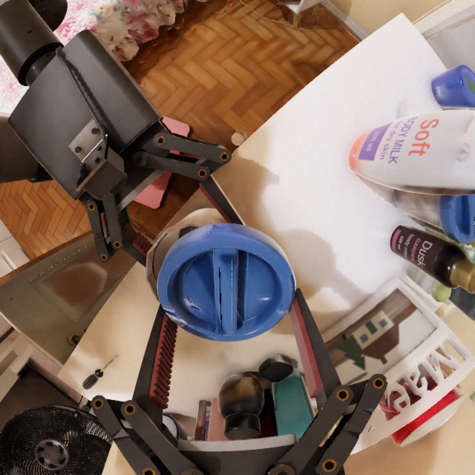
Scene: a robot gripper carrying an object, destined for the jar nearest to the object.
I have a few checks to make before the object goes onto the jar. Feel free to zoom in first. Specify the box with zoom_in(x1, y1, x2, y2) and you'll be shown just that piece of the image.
zoom_in(130, 160, 370, 400)
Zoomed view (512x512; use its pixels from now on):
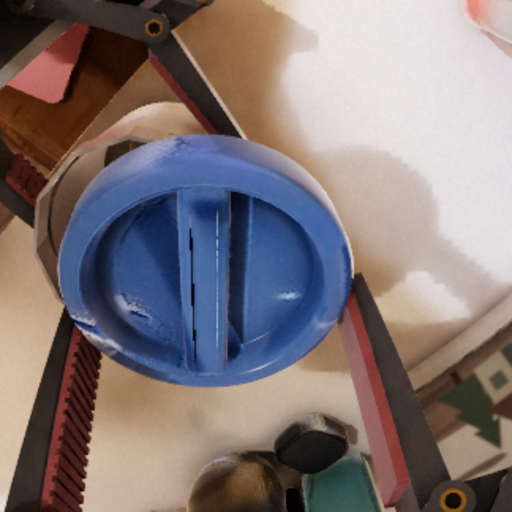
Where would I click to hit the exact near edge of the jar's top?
(159, 138)
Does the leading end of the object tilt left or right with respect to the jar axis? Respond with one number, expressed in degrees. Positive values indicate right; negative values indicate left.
-3
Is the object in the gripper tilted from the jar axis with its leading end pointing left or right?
left
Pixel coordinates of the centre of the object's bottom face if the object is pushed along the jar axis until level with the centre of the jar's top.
(205, 248)
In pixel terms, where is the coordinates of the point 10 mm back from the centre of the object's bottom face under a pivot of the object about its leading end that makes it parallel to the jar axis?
(203, 275)
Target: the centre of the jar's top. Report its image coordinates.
(140, 249)
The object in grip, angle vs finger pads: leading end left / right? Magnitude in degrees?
0°
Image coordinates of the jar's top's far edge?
(127, 339)
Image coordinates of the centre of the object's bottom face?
(204, 260)
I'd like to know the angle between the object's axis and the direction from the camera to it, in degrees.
37
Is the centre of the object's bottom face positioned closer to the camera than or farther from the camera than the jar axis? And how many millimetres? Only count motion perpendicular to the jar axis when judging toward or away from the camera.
5 mm closer
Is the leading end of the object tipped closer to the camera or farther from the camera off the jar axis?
closer
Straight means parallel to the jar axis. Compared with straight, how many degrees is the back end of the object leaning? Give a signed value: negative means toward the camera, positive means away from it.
+9°
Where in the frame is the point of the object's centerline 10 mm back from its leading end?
(204, 280)
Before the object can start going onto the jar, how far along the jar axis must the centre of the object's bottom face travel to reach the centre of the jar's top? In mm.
9 mm
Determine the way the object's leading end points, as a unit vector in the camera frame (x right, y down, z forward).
[-0.04, -0.44, 0.90]
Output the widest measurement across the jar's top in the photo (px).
226
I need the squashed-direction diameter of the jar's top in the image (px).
199
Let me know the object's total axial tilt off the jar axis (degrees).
9
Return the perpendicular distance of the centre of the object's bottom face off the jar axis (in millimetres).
22
